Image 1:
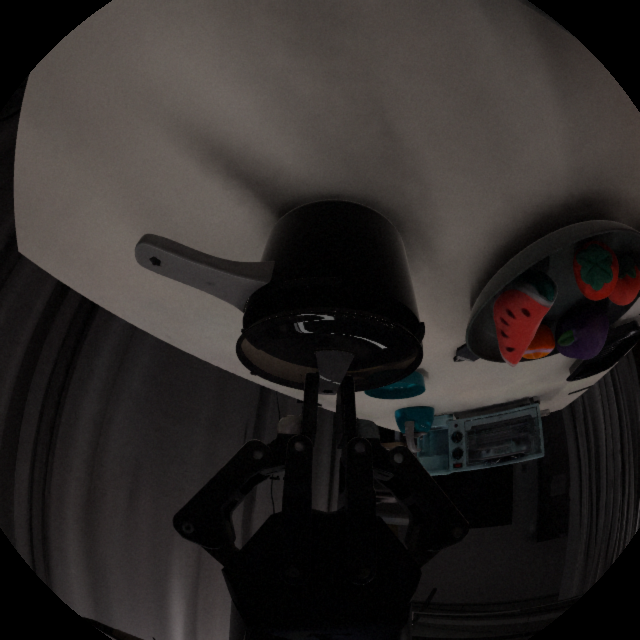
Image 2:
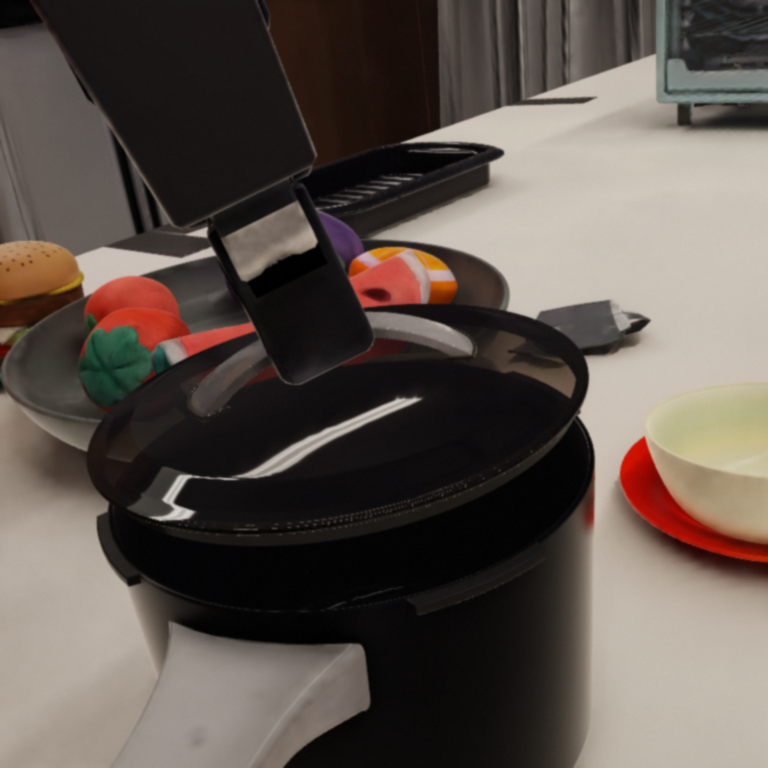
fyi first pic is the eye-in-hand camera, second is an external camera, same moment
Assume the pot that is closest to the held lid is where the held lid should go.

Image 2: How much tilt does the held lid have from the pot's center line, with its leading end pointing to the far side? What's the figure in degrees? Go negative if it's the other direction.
-1

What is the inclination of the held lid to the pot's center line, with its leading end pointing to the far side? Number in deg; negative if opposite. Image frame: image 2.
-1

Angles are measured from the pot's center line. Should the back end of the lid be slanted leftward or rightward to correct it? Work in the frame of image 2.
It should be slanted rightward.

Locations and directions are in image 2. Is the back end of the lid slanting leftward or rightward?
It slants leftward.
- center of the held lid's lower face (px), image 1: (329, 358)
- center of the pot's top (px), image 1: (331, 340)
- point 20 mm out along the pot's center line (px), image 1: (329, 369)
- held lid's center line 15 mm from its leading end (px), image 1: (328, 381)
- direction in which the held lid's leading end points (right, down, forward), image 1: [0.05, -0.84, 0.54]
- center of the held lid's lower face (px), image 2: (339, 410)
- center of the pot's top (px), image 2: (348, 457)
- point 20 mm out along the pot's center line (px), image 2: (336, 380)
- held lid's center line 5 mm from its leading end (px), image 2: (336, 390)
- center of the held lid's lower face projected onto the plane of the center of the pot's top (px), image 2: (347, 458)
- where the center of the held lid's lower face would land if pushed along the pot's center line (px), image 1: (330, 339)

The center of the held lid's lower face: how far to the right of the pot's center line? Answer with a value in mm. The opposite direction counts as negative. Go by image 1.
-1
